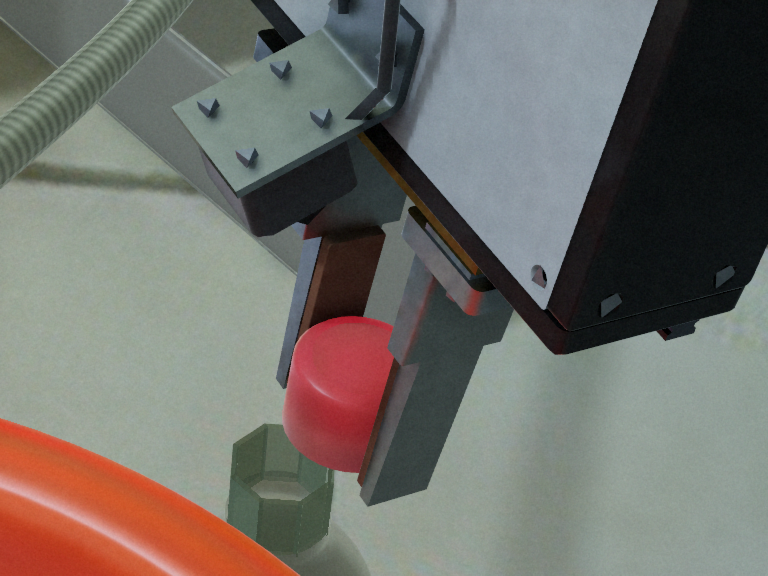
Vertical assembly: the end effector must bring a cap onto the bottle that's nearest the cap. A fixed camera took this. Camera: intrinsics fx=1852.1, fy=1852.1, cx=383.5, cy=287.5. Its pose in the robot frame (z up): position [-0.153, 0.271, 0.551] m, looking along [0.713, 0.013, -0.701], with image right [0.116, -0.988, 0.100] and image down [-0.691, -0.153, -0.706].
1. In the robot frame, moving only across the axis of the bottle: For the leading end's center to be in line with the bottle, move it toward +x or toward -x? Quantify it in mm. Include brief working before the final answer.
Move to the right ≈ -14.1 mm, along [0.06, -1.00, 0.00]
Move further from the camera ≈ -4.9 mm, along [1.00, 0.06, 0.00]
x: -14.1 × 0.06 + -4.9 × 1.0 = -5.7 mm
=> 5.7 mm -x
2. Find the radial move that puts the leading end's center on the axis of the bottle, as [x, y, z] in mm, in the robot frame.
[-5.7, 13.8, 0.0]
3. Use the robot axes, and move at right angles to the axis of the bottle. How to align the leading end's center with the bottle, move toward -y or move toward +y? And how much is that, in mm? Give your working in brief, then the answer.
Move to the right ≈ -14.1 mm, along [0.06, -1.00, 0.00]
Move further from the camera ≈ -4.9 mm, along [1.00, 0.06, 0.00]
y: -14.1 × -1.0 + -4.9 × 0.06 = 13.8 mm
=> 13.8 mm +y
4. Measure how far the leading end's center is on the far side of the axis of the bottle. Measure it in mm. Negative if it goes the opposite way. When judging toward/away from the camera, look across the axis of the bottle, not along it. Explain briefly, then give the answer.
Leading end at (347, 428), bottle at (283, 463)
Gap along the axis ≈ 9.4 mm
Pushed straight on, it lands at (344, 454)
Its miss has a component of 16.1 px further from the camera
Scale that way ≈ 3.26 px/mm
Offset = 16.1 / 3.26 = 4.9 mm
=> 4.9
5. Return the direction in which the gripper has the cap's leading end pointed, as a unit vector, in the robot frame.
[-0.07, 0.06, -1.00]
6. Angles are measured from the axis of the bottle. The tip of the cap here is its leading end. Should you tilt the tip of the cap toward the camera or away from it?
away
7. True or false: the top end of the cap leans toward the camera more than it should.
False
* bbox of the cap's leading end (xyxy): [282, 382, 411, 477]
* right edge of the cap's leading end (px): (411, 438)
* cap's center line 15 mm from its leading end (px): (357, 383)
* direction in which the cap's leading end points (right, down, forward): [-0.16, 0.74, 0.65]
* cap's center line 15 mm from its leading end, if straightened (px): (353, 385)
